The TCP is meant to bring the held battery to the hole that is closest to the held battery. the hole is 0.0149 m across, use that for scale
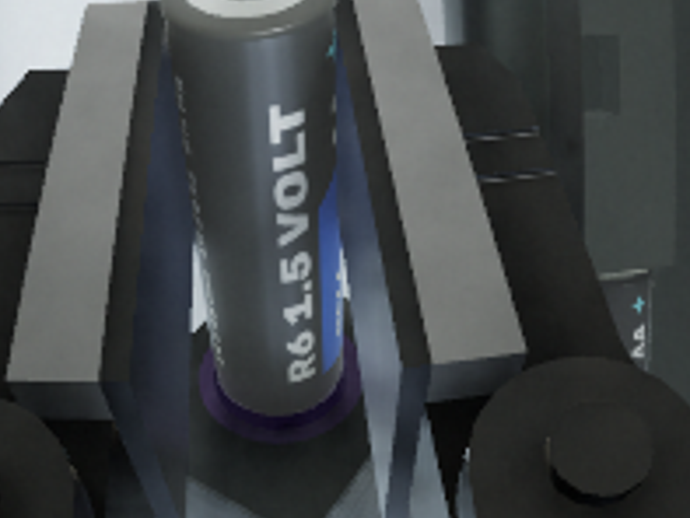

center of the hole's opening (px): x=281, y=374
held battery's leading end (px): x=279, y=367
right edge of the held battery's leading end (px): x=342, y=362
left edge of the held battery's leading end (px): x=216, y=372
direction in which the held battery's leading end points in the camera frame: [0.04, 0.84, 0.54]
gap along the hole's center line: 0.5 mm
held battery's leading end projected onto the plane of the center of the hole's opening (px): x=279, y=370
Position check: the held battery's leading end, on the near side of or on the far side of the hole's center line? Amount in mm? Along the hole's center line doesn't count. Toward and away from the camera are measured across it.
0.6 mm to the far side
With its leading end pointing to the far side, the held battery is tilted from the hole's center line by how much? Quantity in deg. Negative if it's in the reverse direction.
0
